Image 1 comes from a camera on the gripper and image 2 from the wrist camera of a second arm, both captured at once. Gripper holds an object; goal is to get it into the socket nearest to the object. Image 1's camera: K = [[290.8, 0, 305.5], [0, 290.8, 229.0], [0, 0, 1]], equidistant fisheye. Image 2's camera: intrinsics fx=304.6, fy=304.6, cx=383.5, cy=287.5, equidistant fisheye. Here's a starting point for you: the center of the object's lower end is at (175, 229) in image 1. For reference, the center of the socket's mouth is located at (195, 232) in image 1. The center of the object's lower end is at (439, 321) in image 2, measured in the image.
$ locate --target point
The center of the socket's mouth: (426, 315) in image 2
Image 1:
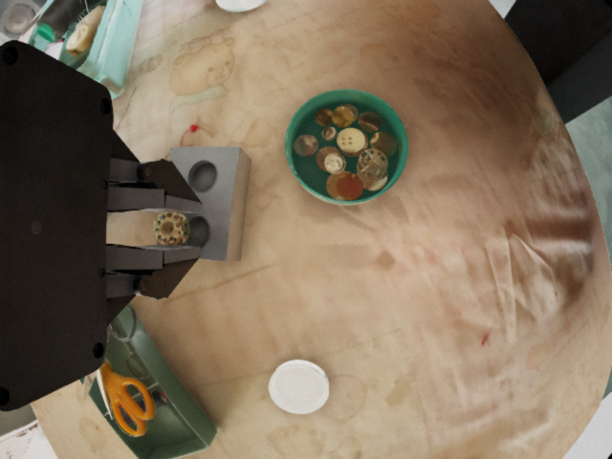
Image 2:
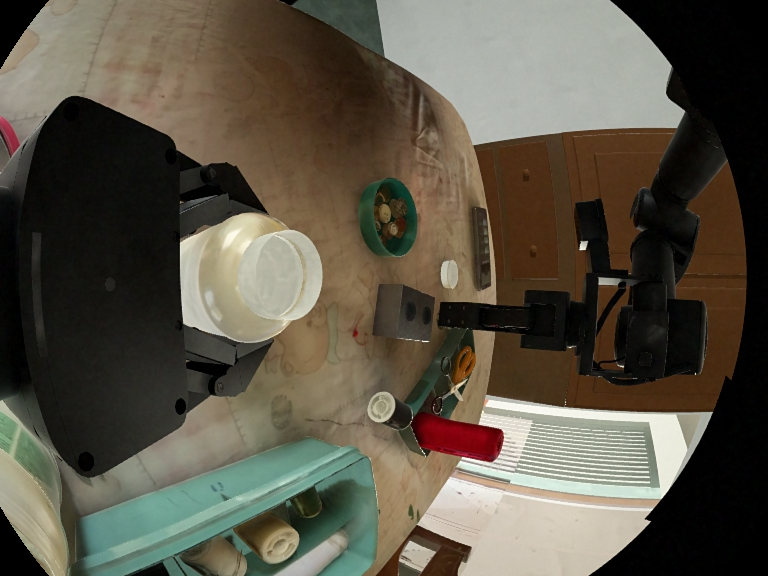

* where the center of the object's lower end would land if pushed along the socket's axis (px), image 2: (426, 320)

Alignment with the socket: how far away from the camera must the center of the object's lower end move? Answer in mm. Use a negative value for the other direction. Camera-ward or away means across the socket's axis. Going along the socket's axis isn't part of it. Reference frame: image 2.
+0.5
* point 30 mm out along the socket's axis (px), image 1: (171, 228)

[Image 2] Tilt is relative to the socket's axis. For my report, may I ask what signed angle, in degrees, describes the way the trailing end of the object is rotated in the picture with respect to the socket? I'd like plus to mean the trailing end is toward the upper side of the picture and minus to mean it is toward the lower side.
+9°

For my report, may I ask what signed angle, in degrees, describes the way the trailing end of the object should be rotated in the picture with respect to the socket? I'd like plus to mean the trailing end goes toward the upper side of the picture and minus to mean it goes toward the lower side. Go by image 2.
-9°
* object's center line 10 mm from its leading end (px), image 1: (168, 229)
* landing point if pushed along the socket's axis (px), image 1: (188, 231)
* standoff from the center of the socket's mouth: 17.2 mm
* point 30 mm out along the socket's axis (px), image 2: (450, 317)
